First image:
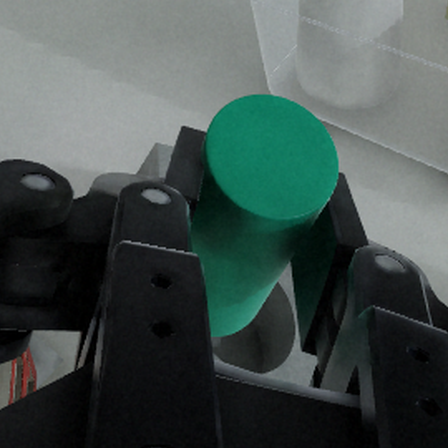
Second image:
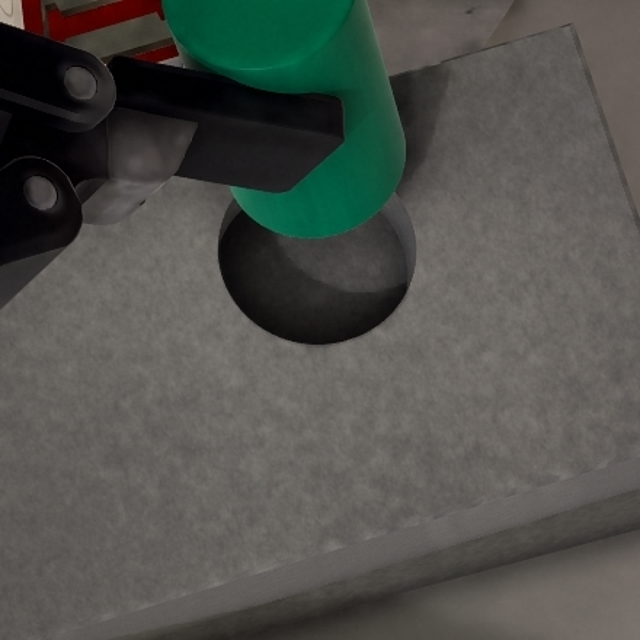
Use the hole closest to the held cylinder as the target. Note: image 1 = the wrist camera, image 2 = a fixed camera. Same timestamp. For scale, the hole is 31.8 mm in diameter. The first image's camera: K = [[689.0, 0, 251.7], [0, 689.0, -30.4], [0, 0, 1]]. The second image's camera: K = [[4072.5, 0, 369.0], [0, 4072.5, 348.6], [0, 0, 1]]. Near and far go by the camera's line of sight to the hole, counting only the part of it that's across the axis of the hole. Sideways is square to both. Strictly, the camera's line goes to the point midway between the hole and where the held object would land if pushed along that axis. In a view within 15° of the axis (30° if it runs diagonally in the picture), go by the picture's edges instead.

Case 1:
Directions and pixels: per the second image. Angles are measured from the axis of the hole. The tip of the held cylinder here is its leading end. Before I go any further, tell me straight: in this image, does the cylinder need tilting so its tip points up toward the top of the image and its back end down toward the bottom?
Yes
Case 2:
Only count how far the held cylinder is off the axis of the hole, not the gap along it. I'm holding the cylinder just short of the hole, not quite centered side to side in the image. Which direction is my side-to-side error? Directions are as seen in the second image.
Leftward.
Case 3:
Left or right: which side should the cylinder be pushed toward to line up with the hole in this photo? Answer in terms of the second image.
right
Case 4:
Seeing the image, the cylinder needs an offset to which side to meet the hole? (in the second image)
The right
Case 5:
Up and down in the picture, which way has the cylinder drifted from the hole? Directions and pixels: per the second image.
Up
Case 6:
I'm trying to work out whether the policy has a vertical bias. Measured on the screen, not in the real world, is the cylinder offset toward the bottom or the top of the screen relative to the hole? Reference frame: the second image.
Top
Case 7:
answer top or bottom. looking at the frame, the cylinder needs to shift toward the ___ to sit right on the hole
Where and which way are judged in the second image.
bottom
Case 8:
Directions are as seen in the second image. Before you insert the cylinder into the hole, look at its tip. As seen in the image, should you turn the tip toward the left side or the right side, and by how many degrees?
The left side, 12 degrees
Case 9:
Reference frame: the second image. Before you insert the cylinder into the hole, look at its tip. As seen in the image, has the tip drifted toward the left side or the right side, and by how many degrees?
The right side, 12 degrees
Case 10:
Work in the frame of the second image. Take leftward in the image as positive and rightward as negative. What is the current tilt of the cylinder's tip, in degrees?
-12°
